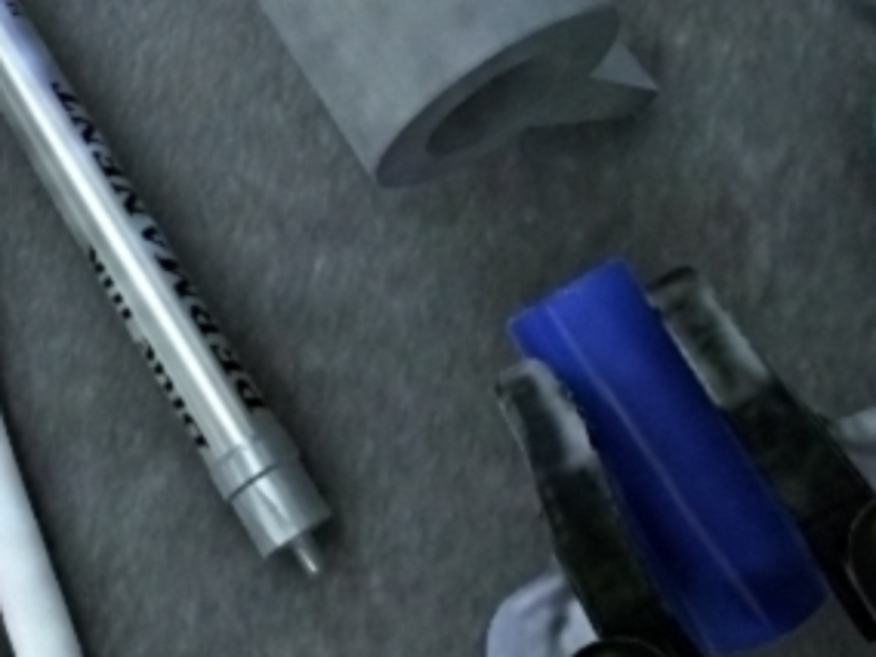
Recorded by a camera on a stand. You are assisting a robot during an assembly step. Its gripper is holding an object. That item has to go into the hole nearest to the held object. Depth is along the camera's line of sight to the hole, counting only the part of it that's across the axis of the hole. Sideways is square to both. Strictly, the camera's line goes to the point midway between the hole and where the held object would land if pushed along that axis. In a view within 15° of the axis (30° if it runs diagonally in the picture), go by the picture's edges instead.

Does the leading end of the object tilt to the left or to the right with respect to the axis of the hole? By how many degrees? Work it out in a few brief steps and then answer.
Leading end at (561, 289)
30 mm back along its center line: (700, 508)
If it were straight, that would be at (710, 508)
The difference has a component of 8.8 px to the left
At about 8.65 px/mm, that's 8.8 / 8.65 = 1.0 mm
Its back end leans asin(1.0 / 30) = 2° that way, so its leading end points to the right
Answer: Right, 2°
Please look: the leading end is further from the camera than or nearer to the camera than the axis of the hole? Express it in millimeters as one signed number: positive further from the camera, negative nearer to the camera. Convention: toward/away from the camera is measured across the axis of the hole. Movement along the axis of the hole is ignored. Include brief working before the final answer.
Leading end at (561, 289), hole at (498, 105)
Gap along the axis ≈ 23.5 mm
Pushed straight in, it lands at (458, 138)
Its miss has a component of 5.0 px further from the camera
Scale that way ≈ 2.1 px/mm
Offset = 5.0 / 2.1 = 2.4 mm
Answer: 2.4
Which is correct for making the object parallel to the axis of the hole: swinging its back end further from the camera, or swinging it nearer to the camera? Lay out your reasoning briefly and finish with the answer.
If it were straight, the object would be seen about 84° from end-on
It's seen about 90° from end-on
Its back end leans 90 - 84 = 6° further from the camera, so its leading end points nearer to the camera
Answer: Nearer
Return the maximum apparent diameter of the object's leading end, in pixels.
136 px
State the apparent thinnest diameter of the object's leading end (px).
2 px
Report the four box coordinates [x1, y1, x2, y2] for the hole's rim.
[425, 50, 570, 155]
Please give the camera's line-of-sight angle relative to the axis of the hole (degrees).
74°
